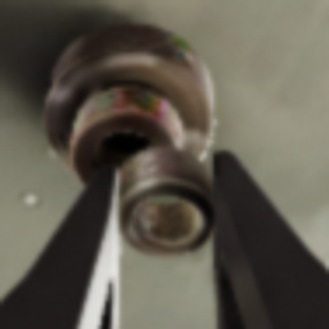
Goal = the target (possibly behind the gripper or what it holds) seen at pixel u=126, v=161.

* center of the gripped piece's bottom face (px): [165, 181]
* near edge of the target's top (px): [127, 113]
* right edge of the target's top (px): [184, 163]
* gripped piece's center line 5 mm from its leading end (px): [165, 204]
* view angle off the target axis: 41°
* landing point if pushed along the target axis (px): [165, 175]
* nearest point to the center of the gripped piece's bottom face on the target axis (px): [125, 167]
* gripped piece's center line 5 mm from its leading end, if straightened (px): [165, 203]

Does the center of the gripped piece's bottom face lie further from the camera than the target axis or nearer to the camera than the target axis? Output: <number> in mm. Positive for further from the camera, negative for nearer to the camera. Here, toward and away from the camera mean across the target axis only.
3

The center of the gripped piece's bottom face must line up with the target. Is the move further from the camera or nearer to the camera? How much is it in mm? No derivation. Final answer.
nearer, 3 mm

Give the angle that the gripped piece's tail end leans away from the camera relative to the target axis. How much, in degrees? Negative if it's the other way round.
1
